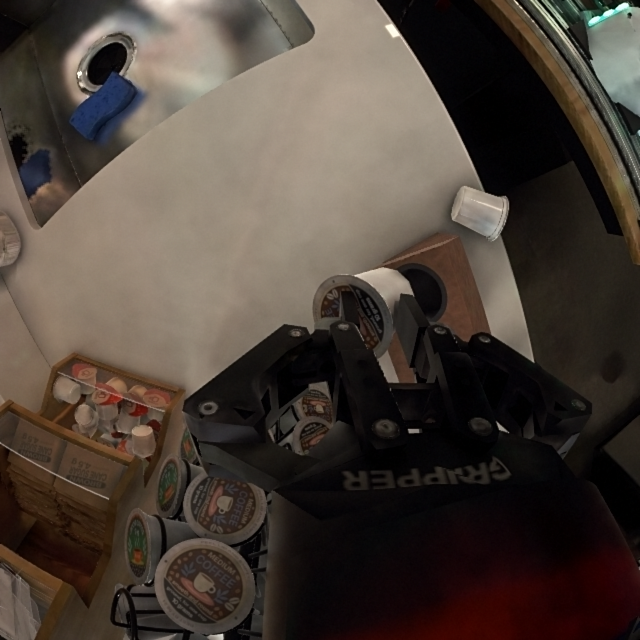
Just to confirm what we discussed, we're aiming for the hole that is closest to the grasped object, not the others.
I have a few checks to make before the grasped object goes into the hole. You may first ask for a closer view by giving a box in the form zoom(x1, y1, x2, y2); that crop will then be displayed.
zoom(330, 220, 510, 400)
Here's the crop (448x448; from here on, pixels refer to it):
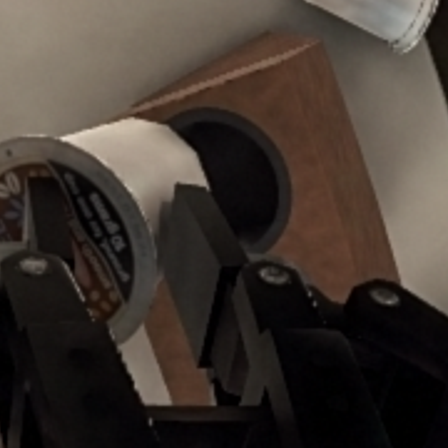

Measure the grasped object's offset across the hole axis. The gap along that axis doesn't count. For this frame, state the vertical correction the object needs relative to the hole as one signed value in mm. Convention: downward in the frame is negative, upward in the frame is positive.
-20 mm

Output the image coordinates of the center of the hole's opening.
(213, 188)

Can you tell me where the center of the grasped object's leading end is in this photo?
(144, 187)

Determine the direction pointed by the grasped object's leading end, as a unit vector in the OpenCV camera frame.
[0.60, -0.35, 0.72]

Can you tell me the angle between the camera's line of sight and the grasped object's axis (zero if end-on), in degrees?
32°

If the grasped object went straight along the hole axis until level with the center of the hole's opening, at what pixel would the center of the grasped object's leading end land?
(226, 132)

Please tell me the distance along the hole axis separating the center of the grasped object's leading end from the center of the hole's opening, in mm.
62 mm

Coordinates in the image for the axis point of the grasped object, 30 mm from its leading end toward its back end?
(85, 226)

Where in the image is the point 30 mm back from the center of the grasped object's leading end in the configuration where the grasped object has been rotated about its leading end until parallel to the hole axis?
(87, 225)

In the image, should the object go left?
Yes

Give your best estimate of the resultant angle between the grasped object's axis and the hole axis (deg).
1°
